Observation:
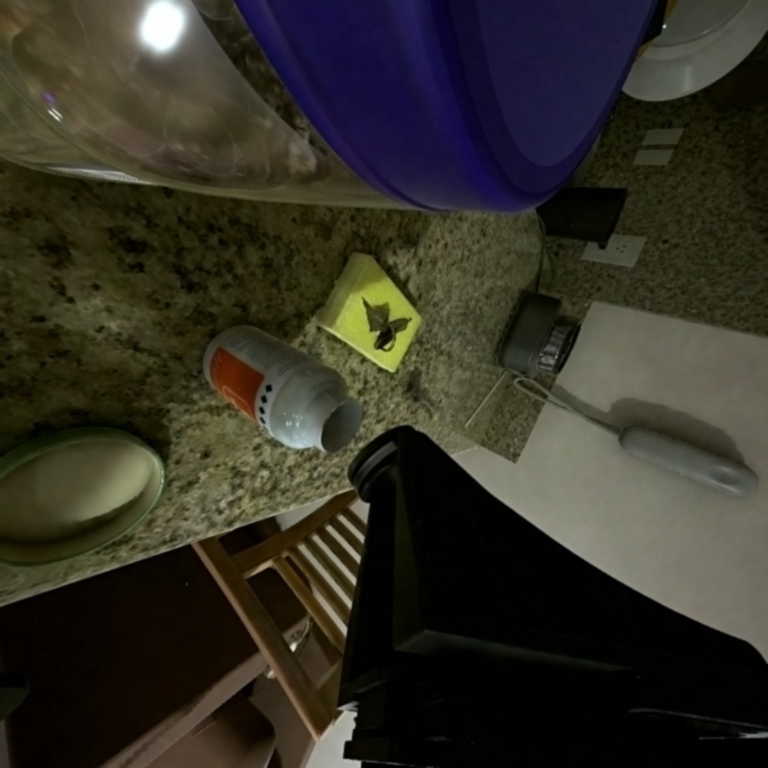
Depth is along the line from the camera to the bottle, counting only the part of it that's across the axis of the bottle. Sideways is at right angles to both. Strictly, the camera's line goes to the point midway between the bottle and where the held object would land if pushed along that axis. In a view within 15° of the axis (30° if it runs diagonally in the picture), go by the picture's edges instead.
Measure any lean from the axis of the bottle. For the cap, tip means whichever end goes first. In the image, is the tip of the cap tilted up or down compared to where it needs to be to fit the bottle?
up
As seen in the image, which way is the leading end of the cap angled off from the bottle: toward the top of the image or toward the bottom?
top
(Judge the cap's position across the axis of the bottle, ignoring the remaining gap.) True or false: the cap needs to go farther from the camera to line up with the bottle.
False
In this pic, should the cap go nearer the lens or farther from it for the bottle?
Nearer
